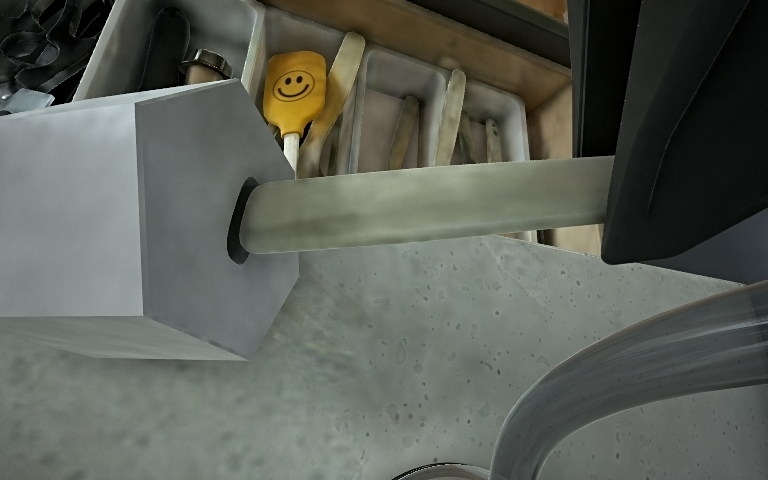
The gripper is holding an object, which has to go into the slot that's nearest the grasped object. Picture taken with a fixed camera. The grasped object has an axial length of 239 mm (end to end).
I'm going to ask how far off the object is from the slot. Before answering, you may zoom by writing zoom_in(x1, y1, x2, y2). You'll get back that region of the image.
zoom_in(140, 0, 580, 440)
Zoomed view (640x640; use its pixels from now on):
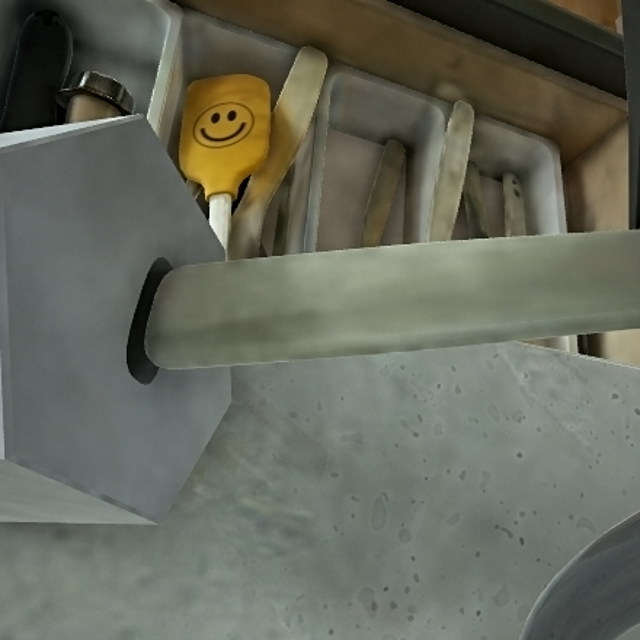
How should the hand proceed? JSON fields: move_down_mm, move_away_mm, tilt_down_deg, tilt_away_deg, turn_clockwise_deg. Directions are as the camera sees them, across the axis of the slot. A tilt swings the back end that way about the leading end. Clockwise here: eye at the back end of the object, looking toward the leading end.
{"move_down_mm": 0.1, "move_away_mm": -0.4, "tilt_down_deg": 1, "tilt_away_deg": 0, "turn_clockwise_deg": 0}
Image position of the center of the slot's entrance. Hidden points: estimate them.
(154, 318)
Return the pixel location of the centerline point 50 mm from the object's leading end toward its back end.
(488, 288)
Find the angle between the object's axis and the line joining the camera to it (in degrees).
59°
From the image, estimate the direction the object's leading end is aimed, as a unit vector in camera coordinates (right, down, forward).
[-0.98, 0.07, 0.18]
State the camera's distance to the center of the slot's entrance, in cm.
8.6 cm
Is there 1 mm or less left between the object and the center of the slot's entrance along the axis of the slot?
yes
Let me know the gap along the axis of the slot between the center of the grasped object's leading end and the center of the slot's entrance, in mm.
0.3 mm
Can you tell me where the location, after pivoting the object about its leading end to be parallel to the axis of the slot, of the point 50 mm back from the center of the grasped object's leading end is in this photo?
(489, 297)
